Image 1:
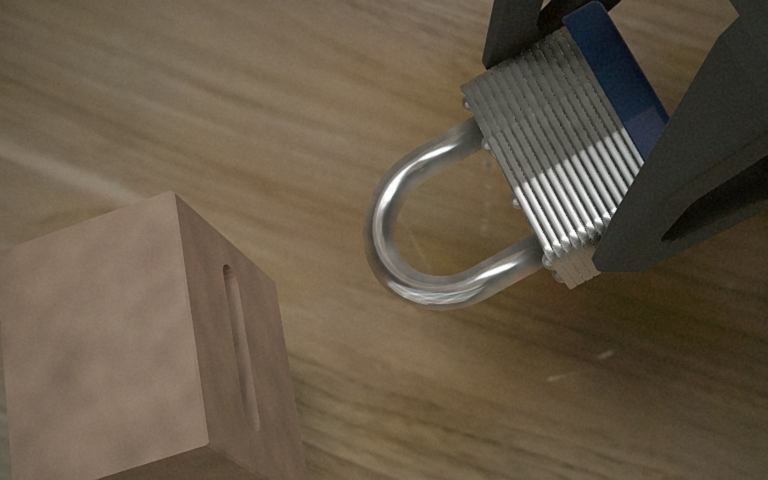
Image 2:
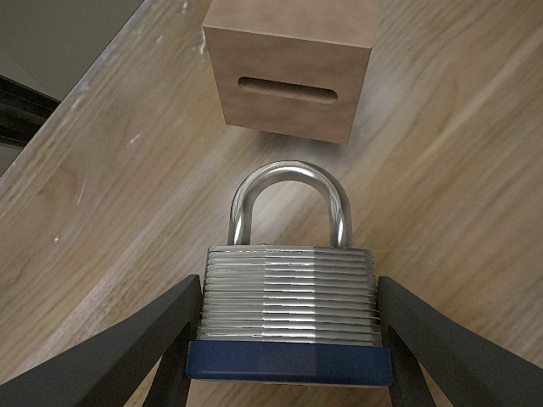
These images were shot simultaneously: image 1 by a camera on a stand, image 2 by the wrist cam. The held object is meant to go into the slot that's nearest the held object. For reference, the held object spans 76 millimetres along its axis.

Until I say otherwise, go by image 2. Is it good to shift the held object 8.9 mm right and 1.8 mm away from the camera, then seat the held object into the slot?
Not yet. That move goes the wrong way. Tilt the held object's tail end 10.8° left and 3.2° away from the camera, pivoting on its leading end. Move the held object 8.9 mm left and 1.8 mm away from the camera. Then guide it straight in.

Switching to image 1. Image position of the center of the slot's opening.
(241, 346)

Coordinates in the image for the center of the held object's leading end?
(369, 266)

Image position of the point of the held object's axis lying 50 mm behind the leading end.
(560, 160)

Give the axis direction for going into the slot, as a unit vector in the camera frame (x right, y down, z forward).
[-0.92, 0.31, 0.23]

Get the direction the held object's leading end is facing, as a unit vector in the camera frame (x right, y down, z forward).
[-0.86, 0.48, 0.15]

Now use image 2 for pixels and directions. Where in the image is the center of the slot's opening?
(286, 90)

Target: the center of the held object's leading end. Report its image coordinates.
(291, 161)

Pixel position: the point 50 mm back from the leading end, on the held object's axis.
(288, 294)

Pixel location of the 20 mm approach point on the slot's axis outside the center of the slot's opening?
(276, 127)

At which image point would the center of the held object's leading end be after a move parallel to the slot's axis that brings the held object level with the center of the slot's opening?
(308, 92)

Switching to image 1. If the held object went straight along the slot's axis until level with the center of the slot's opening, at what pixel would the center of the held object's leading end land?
(235, 311)

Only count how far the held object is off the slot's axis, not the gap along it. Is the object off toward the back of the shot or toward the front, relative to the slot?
Toward the back

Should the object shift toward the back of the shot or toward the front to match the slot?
Toward the front
